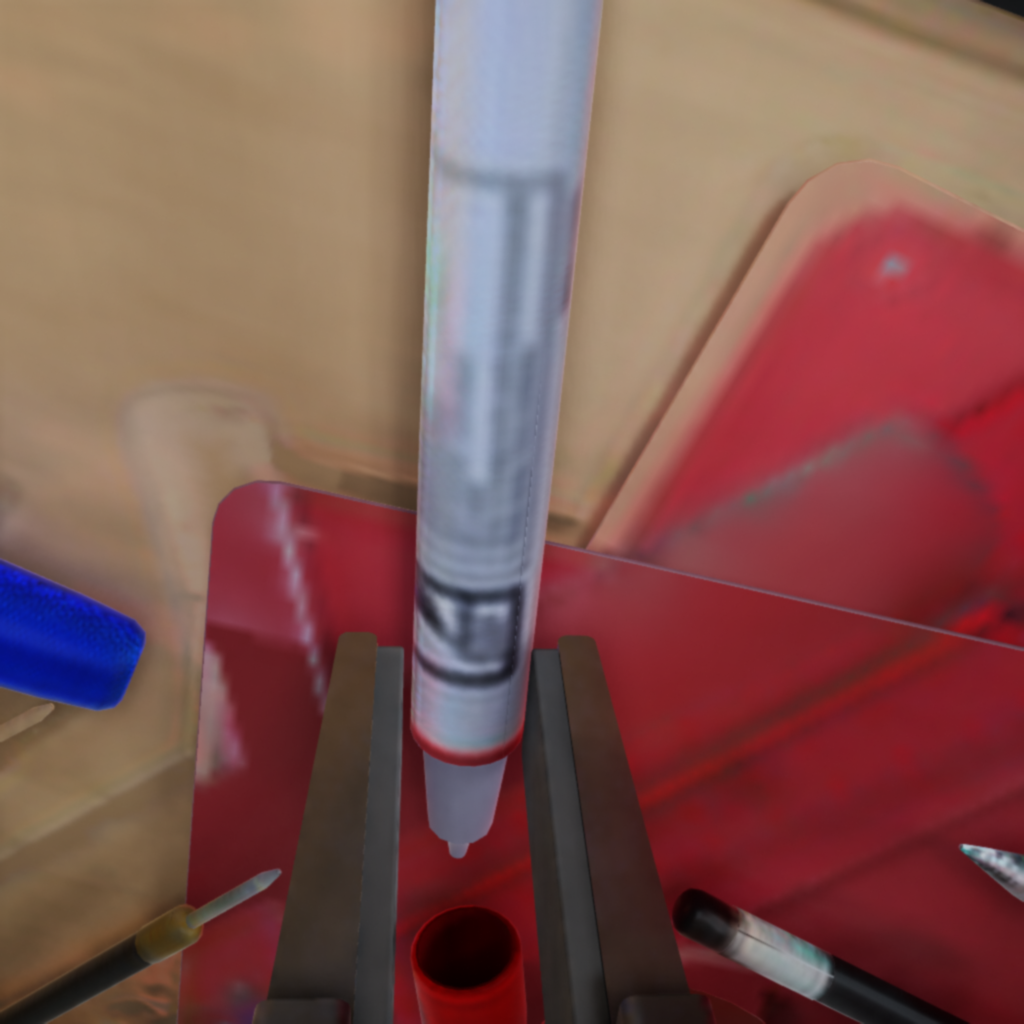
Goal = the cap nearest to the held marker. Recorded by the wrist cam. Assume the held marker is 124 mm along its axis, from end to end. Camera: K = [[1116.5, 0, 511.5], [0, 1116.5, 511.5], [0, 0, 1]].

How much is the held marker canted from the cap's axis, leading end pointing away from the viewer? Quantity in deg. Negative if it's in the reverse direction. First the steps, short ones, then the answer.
Leading end at (457, 851)
50 mm back along its center line: (483, 563)
If it were straight, that would be at (423, 544)
The difference has a component of 21.0 px toward the viewer
At about 4.36 px/mm, that's 21.0 / 4.36 = 4.8 mm
Its back end leans asin(4.8 / 50) = 6° that way, so its leading end points away from the viewer
Answer: 6
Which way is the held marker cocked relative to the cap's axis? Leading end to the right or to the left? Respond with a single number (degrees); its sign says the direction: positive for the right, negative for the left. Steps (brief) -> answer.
Leading end at (457, 851)
50 mm back along its center line: (483, 563)
If it were straight, that would be at (423, 544)
The difference has a component of 56.6 px to the right
At about 8.55 px/mm, that's 56.6 / 8.55 = 6.6 mm
Its back end leans asin(6.6 / 50) = 8° that way, so its leading end points to the left
Answer: -8
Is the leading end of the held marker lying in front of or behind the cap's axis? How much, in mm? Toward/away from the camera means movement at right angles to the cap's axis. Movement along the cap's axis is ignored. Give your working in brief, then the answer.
Leading end at (457, 851), cap at (465, 946)
Gap along the axis ≈ 15.9 mm
Pushed straight in, it lands at (466, 930)
Its miss has a component of 16.2 px away from the viewer
Scale that way ≈ 5.56 px/mm
Offset = 16.2 / 5.56 = 2.9 mm
Answer: behind, 2.9 mm
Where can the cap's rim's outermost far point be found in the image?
(461, 909)
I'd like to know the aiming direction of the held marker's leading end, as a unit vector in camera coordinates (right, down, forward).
[-0.09, 0.83, 0.55]
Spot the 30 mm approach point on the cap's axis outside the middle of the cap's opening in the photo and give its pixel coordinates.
(447, 790)
